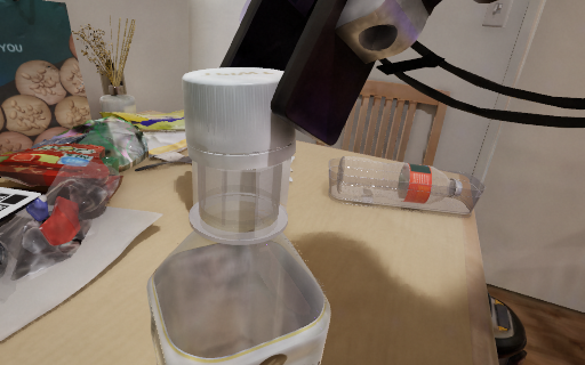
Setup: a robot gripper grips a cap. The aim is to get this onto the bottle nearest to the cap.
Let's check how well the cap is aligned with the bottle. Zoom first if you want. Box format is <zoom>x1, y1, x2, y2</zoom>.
<zoom>160, 70, 320, 230</zoom>
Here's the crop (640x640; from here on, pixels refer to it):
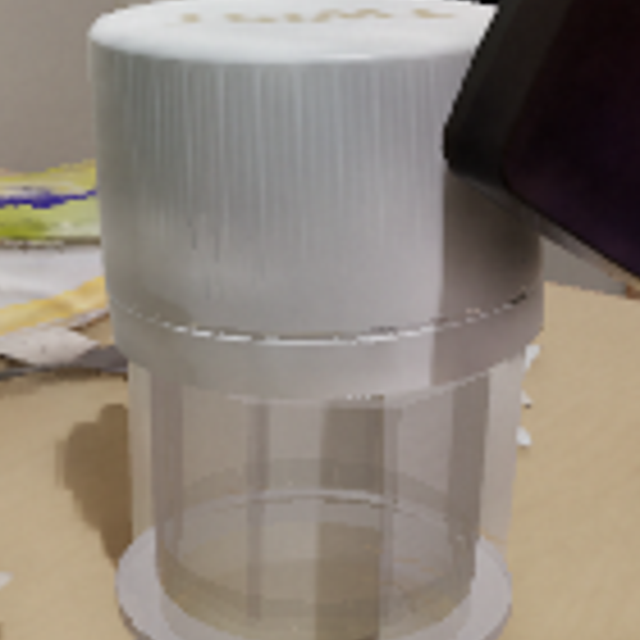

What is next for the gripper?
Swing the cap's back end 5° right, pivoting on its lower end. Shift the cap 1.6 mm away from the camera. Then guide it straight on.
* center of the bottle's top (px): (323, 345)
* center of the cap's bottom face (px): (332, 315)
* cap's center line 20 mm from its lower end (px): (315, 41)
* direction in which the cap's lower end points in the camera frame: [-0.01, 0.90, 0.43]
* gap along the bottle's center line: 3.1 mm
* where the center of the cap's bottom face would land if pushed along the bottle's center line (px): (330, 353)
